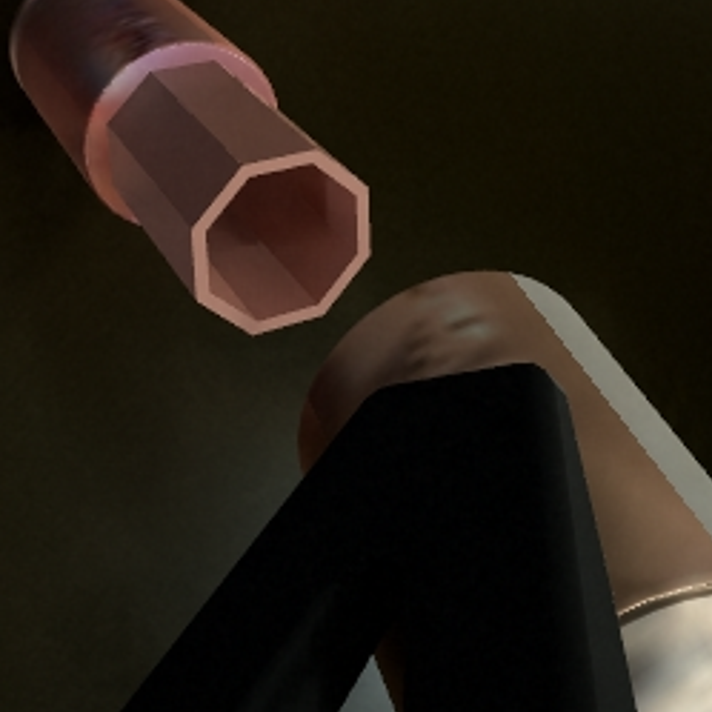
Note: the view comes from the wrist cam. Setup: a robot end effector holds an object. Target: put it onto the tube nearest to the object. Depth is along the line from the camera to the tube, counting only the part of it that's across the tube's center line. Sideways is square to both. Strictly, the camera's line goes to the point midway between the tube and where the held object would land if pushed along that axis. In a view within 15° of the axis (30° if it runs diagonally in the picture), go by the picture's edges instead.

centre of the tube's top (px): (285, 242)
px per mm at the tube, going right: 9.9
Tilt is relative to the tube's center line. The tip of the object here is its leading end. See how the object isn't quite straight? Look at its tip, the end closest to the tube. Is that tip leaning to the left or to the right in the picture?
Right
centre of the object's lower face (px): (448, 404)
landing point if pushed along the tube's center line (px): (290, 238)
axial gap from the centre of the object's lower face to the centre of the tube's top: 34 mm
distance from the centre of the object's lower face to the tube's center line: 1 mm
